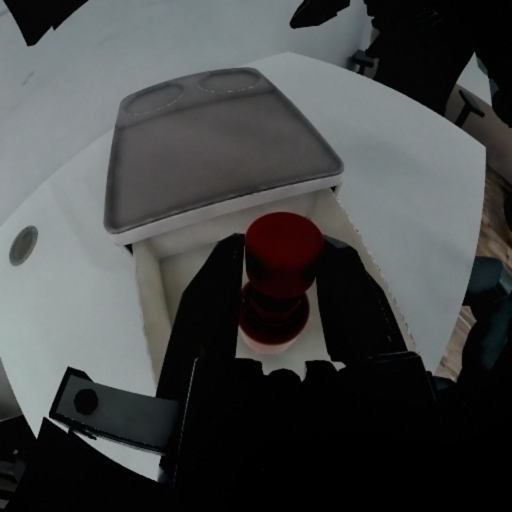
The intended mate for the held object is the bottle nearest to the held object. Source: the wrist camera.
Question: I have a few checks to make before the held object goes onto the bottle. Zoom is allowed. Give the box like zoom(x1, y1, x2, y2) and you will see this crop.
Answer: zoom(210, 210, 350, 350)
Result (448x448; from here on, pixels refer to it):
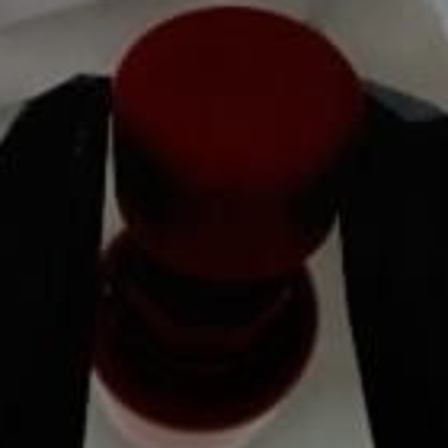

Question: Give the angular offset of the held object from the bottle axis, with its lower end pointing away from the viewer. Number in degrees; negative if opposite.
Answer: -12.5

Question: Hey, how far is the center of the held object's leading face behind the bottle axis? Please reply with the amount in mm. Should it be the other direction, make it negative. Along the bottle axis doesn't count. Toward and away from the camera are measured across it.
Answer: 6

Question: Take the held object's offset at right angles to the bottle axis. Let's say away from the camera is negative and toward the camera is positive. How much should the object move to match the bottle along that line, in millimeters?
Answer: +6 mm

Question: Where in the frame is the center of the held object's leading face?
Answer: [227, 186]

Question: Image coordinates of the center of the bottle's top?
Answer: [213, 242]

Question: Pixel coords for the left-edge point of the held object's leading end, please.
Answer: [117, 168]

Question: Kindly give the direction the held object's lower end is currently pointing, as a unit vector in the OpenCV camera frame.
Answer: [-0.01, 0.65, 0.76]

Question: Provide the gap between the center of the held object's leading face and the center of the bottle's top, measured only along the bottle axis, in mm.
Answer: 6 mm

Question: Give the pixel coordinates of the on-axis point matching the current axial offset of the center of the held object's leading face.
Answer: [216, 227]

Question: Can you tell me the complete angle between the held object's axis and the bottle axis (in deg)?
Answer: 12.5 degrees
